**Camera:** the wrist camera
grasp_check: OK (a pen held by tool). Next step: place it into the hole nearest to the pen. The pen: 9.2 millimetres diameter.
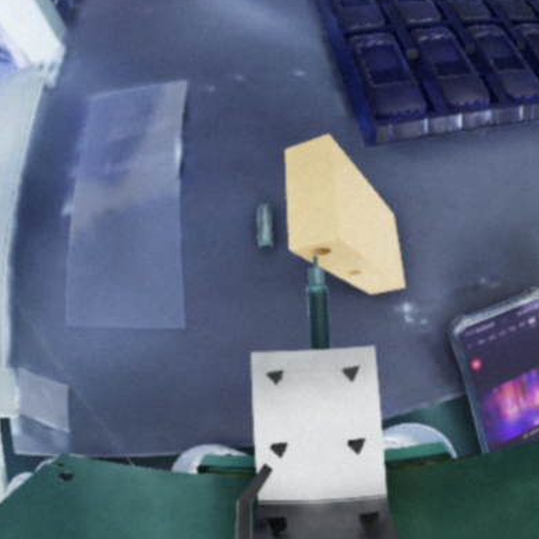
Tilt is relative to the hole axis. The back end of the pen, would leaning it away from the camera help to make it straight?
No

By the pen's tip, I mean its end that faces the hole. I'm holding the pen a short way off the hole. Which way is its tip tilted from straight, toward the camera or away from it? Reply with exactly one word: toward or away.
toward

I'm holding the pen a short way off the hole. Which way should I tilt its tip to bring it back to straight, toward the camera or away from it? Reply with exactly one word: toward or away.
away

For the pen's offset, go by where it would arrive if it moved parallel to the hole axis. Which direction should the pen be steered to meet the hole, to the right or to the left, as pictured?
It should be steered to the right.

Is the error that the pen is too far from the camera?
No

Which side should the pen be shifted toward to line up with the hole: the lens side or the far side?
the far side
